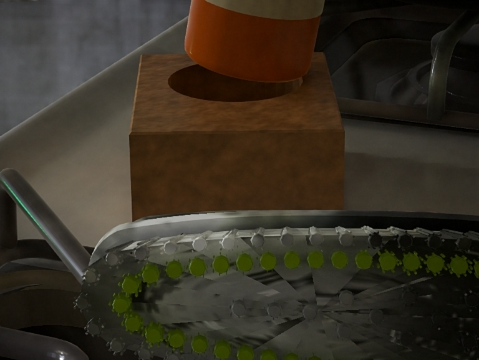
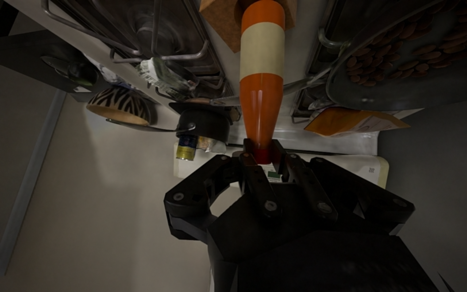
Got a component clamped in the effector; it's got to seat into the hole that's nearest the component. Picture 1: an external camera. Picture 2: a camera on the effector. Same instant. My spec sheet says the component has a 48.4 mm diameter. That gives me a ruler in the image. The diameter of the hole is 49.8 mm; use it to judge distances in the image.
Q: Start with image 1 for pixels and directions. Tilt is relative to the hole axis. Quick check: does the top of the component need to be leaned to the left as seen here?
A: Yes.
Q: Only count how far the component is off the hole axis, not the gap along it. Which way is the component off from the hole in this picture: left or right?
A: right
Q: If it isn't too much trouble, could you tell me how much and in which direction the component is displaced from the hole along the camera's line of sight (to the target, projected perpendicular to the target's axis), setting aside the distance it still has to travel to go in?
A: 8.2 mm away from the camera
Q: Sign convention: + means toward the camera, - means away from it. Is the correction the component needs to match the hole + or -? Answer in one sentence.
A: The correction is +.
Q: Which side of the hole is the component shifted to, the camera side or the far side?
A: The far side, 8.2 mm.
